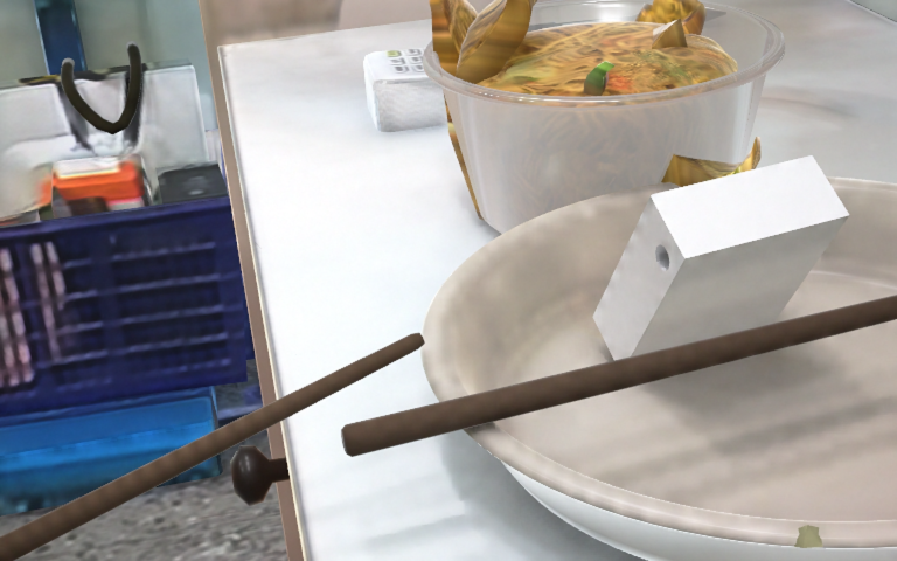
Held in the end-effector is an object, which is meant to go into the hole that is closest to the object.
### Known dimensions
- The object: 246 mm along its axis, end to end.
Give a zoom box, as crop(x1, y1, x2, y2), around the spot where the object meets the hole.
crop(290, 0, 790, 500)
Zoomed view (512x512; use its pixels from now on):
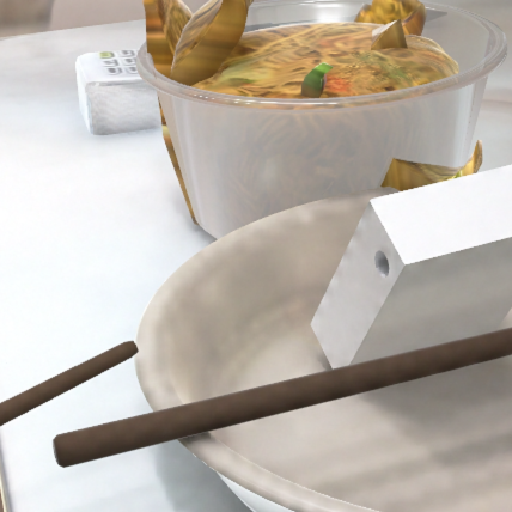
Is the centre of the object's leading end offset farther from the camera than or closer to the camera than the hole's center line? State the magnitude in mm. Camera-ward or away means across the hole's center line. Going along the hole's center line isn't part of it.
farther, 2.7 mm
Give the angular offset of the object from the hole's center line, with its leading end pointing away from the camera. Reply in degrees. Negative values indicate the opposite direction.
-6
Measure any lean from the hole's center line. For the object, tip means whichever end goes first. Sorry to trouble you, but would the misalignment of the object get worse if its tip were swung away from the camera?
No
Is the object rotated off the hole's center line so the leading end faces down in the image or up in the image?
up
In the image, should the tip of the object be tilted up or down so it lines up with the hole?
down
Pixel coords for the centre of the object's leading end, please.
(135, 346)
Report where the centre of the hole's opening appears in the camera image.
(381, 263)
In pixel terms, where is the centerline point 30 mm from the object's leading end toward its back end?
(22, 403)
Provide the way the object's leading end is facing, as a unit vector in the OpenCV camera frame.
[0.87, -0.44, 0.21]
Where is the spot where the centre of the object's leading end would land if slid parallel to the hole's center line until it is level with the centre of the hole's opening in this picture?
(381, 280)
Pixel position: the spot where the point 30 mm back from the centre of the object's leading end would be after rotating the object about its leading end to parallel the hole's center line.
(14, 378)
